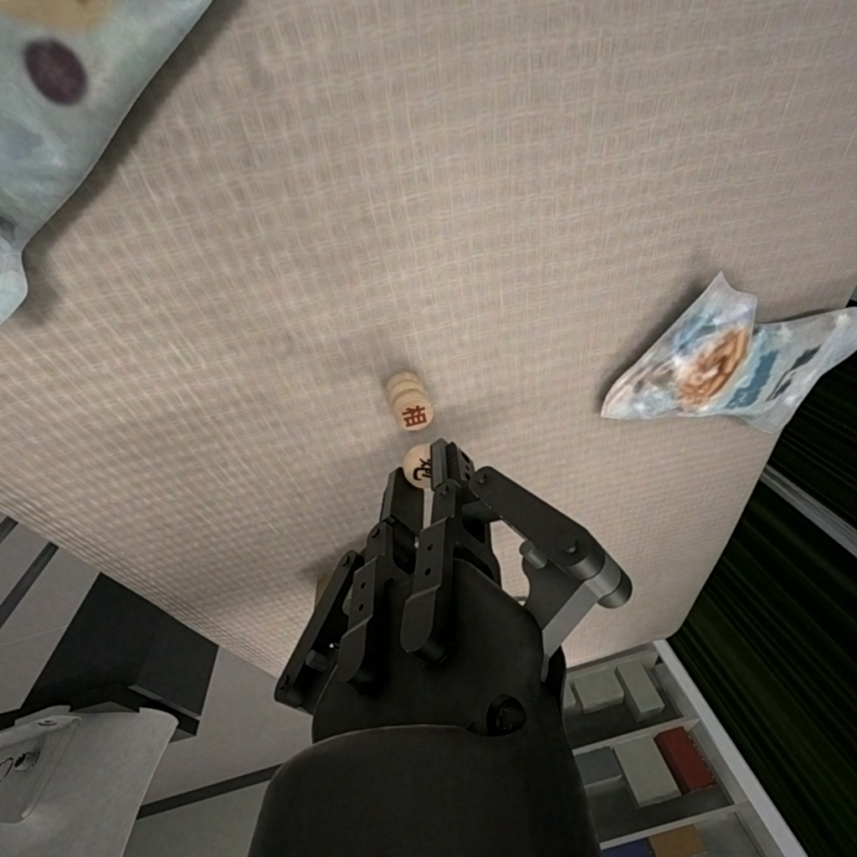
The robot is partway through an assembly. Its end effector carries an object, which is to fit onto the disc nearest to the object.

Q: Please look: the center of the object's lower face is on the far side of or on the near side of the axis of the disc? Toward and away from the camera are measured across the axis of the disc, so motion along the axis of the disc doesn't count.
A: Far side

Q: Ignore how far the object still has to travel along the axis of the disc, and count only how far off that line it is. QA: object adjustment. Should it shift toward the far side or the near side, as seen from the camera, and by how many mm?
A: Near side, 12 mm

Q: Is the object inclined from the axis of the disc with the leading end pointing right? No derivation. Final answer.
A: Yes

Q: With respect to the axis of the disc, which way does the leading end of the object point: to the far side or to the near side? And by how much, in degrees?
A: Far side, 12°

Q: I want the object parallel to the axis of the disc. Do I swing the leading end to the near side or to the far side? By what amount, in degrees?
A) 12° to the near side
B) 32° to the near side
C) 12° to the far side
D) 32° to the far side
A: A
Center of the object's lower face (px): (426, 460)
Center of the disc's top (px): (414, 415)
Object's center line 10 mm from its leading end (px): (425, 471)
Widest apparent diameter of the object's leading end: 42 px
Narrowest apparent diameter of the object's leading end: 35 px
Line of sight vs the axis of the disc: 36°
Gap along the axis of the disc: 28 mm
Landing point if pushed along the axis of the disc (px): (419, 430)
